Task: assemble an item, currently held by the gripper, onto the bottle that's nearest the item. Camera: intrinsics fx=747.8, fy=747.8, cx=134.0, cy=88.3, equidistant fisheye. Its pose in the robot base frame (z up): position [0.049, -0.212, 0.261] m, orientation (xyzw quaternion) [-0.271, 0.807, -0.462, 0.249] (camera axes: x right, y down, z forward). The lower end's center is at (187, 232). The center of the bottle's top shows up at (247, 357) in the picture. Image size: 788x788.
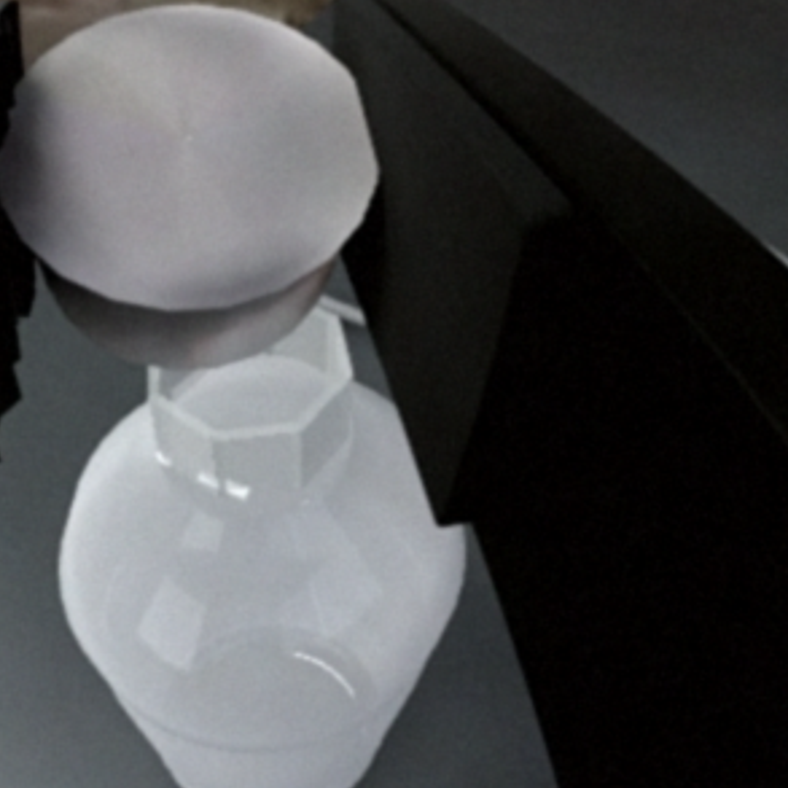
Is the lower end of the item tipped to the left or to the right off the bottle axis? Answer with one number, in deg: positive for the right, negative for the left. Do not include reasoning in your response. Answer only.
-5

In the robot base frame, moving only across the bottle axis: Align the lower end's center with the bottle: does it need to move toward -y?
Yes

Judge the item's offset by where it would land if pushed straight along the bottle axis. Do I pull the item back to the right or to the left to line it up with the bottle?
right

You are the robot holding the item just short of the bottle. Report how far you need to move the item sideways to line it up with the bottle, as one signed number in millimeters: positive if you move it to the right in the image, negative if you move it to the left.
+5 mm

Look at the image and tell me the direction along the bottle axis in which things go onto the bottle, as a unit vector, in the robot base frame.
[0.00, 0.00, -1.00]

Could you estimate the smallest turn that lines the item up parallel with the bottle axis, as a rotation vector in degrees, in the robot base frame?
[12, 17, 0]

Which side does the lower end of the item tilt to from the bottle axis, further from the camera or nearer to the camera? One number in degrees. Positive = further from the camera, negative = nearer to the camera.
20

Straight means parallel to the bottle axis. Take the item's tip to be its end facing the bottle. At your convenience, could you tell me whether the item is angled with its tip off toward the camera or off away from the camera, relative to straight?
Away

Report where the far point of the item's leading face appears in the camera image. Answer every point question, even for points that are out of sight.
(179, 119)

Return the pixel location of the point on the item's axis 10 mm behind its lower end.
(186, 176)

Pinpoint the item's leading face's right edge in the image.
(332, 218)

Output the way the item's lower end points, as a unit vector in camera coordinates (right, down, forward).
[0.06, 0.68, 0.73]

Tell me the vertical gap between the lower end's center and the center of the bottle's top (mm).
21

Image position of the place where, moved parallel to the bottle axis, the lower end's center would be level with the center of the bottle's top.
(206, 363)

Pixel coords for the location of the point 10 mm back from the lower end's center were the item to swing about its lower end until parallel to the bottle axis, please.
(175, 153)
